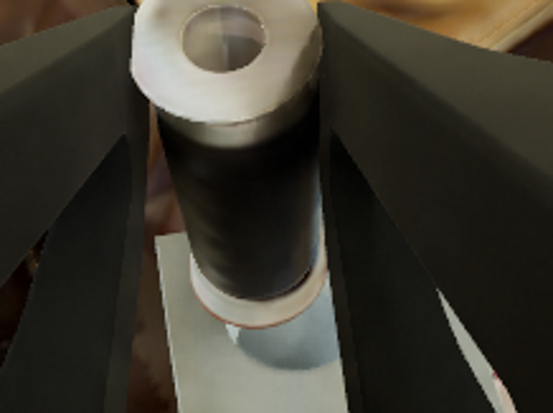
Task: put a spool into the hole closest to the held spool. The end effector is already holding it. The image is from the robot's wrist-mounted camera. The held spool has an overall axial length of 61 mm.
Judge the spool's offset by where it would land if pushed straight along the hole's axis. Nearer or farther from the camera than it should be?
farther
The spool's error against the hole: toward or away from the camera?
Away
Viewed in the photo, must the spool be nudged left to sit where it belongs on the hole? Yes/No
No
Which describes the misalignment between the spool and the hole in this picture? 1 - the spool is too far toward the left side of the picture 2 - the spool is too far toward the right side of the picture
1
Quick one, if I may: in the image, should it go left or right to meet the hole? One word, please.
right
